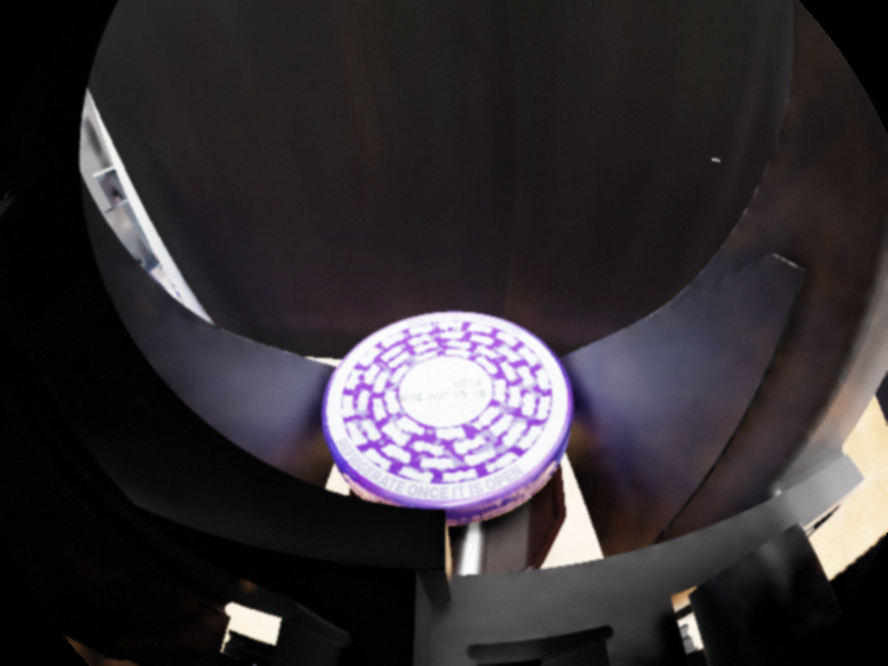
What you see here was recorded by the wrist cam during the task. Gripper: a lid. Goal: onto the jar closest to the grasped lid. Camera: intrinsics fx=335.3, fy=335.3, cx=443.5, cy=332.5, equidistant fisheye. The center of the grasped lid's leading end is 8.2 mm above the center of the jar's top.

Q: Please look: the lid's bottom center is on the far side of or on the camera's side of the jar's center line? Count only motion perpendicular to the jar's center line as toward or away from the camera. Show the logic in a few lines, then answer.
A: Bottom at [447, 408], jar at [456, 493]
Gap along the axis ≈ 8.2 mm
Pushed straight on, it lands at [448, 421]
Its miss has a component of 73.2 px away from the camera
Scale that way ≈ 3.32 px/mm
Offset = 73.2 / 3.32 = 22.0 mm
Final answer: far side
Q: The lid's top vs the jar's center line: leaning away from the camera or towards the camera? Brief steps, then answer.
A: Bottom at [447, 408]
10 mm back along its center line: [444, 383]
If it were straight, that would be at [445, 389]
The difference has a component of 5.7 px away from the camera
At about 3.39 px/mm, that's 5.7 / 3.39 = 1.7 mm
Its top leans asin(1.7 / 10) = 10° that way, so its bottom points towards the camera
Final answer: away
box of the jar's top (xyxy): [347, 398, 567, 602]
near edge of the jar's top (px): [467, 604]
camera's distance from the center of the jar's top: 9.2 cm
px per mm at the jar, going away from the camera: 3.6
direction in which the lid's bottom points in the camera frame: [0.07, 0.77, 0.63]
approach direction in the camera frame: [0.06, 0.66, 0.75]
